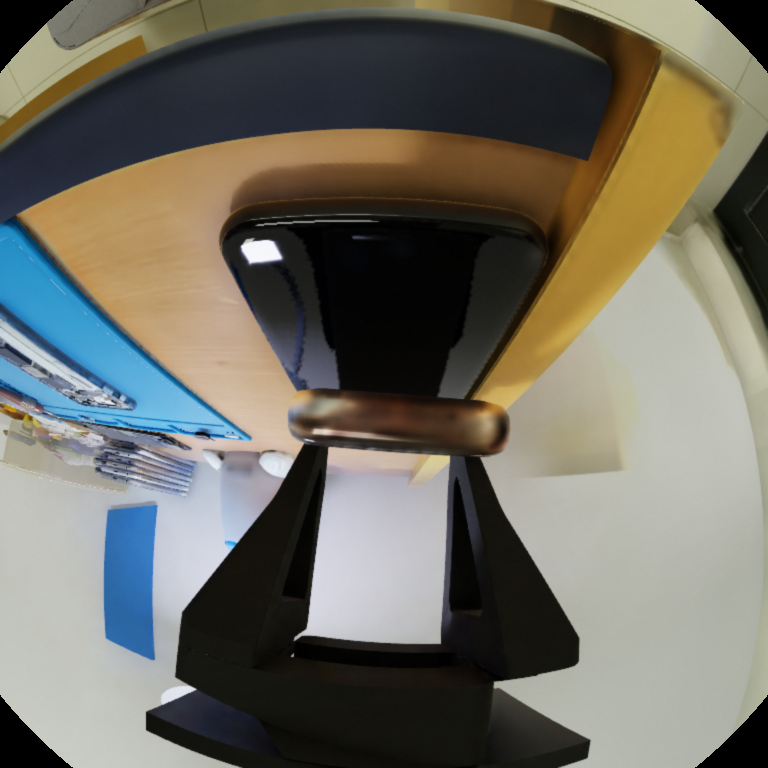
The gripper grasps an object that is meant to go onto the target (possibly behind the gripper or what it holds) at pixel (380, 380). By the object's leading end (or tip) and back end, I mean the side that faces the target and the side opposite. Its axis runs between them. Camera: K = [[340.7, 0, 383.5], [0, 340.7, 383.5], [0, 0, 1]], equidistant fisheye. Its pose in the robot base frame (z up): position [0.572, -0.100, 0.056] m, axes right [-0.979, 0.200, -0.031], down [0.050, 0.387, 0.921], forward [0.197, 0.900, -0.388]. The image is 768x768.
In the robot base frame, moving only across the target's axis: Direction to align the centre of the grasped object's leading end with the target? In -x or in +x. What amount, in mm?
+x, 4 mm

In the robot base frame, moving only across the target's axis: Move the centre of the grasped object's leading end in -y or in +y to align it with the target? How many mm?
-y, 1 mm

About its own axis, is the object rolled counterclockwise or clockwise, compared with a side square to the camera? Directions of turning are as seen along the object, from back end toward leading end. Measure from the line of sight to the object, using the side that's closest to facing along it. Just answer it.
Clockwise

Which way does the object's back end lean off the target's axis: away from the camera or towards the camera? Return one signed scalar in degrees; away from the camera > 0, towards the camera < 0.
+13

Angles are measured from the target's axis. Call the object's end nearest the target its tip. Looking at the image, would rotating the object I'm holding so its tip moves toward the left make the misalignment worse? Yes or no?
No

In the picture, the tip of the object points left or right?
right

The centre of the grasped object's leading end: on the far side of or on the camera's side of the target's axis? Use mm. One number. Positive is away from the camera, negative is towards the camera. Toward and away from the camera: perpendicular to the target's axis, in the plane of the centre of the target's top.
0

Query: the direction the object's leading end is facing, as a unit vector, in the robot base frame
[-0.09, -0.21, -0.97]

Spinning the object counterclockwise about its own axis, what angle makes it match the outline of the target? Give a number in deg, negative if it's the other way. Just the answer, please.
+1

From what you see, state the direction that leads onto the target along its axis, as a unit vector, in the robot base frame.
[0.00, 0.00, -1.00]

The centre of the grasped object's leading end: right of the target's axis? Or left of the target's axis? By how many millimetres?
Right, 5 mm

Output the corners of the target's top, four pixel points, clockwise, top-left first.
(203, 229), (563, 239), (442, 433), (318, 429)

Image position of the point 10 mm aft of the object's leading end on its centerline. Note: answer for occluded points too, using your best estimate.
(390, 445)

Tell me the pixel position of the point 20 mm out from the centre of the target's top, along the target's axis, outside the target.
(378, 435)

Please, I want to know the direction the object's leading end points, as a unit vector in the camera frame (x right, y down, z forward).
[0.08, -0.98, 0.18]

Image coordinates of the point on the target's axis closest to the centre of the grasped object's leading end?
(379, 415)

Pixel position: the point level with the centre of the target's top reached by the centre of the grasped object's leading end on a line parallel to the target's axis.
(393, 380)
